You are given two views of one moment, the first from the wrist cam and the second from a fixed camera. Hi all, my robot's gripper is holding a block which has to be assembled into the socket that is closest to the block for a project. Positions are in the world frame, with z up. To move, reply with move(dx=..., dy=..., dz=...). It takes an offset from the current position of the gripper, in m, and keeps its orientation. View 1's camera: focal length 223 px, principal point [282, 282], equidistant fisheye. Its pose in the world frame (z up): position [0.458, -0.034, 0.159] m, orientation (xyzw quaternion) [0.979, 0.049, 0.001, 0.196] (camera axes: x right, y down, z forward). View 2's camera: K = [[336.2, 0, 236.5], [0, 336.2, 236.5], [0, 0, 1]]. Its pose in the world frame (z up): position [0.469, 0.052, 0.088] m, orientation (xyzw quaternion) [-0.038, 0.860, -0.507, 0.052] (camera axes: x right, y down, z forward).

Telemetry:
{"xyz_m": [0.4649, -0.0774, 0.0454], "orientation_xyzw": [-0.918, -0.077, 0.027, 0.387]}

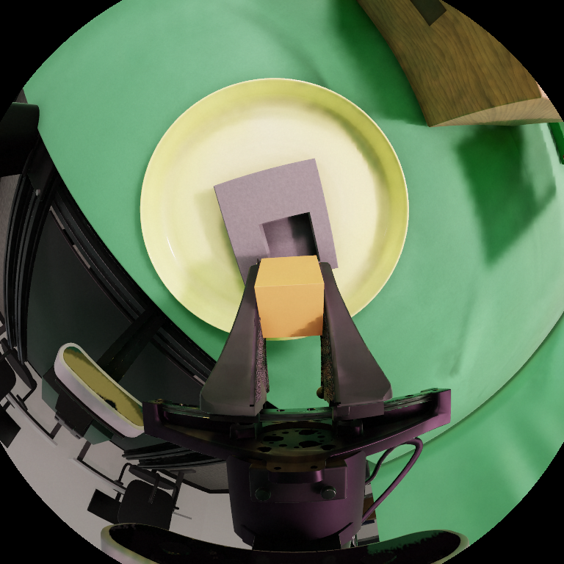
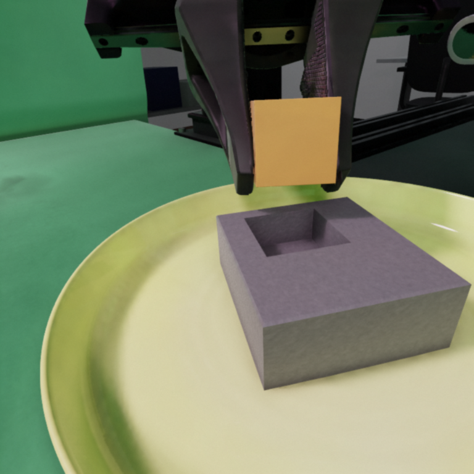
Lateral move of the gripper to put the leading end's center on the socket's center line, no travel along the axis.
move(dx=-0.0018, dy=0.0186, dz=0.0000)
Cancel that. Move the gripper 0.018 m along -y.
move(dx=0.0000, dy=-0.0180, dz=0.0000)
